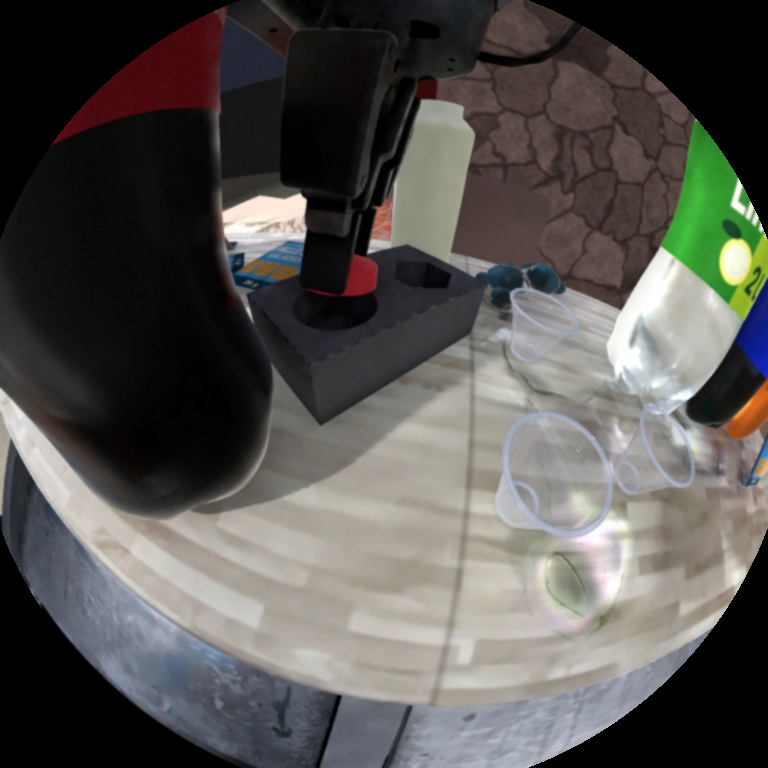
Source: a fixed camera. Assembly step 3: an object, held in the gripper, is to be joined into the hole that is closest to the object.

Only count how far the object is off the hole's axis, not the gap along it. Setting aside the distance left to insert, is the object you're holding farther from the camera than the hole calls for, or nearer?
Farther
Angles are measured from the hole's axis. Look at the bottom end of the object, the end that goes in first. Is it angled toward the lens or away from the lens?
toward
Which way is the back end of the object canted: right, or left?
It's canted right.
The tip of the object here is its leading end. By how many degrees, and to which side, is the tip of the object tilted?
4° to the left
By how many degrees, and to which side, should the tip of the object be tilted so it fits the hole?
4° to the right
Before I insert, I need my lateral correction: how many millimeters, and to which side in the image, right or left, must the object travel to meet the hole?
3 mm, left
